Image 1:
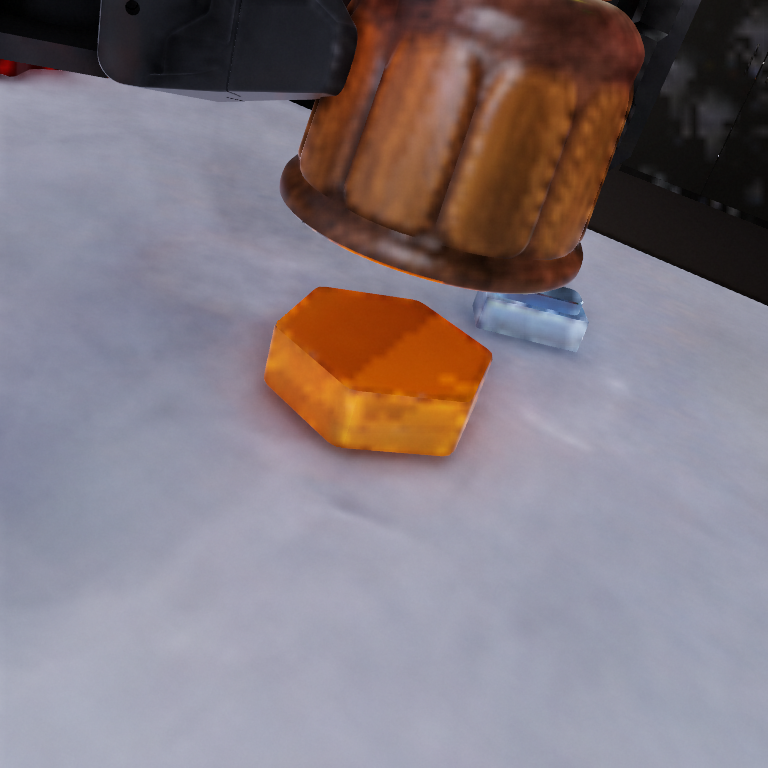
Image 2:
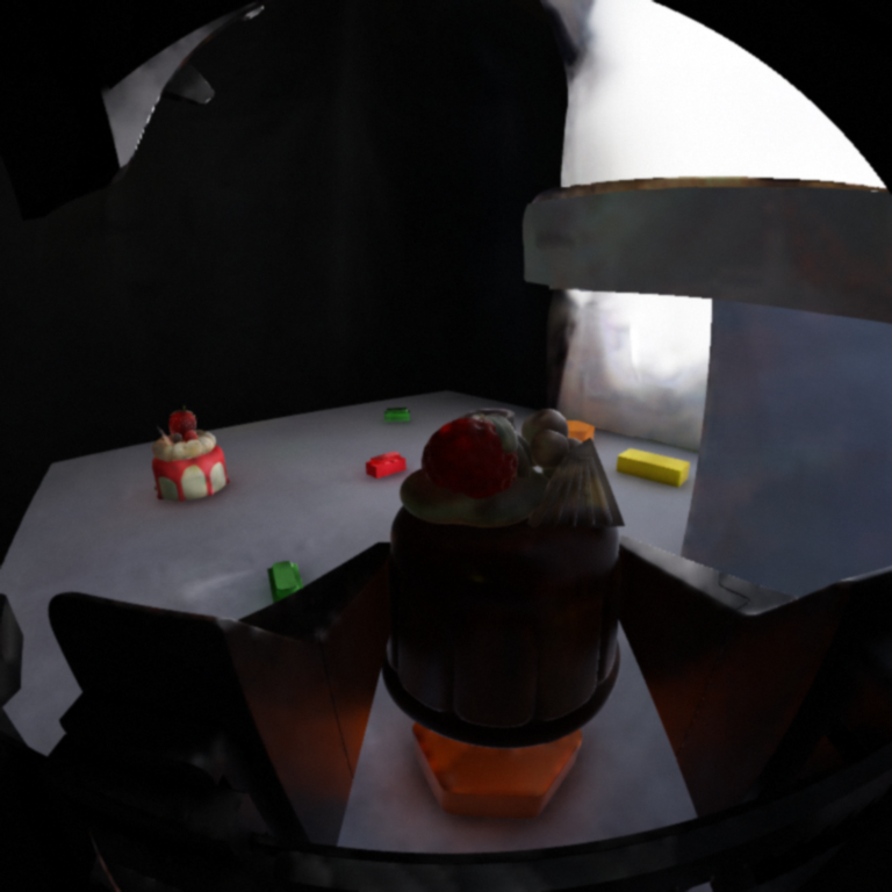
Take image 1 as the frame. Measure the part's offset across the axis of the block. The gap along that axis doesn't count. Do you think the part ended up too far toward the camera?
Yes

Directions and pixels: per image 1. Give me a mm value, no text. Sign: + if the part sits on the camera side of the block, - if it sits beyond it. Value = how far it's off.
3.2

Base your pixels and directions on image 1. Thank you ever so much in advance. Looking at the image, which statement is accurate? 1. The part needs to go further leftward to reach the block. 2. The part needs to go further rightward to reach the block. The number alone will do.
1

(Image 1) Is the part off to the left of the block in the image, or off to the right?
It's off to the right.

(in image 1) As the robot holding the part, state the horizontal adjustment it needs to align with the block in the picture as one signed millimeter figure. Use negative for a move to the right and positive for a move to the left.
+1.6 mm
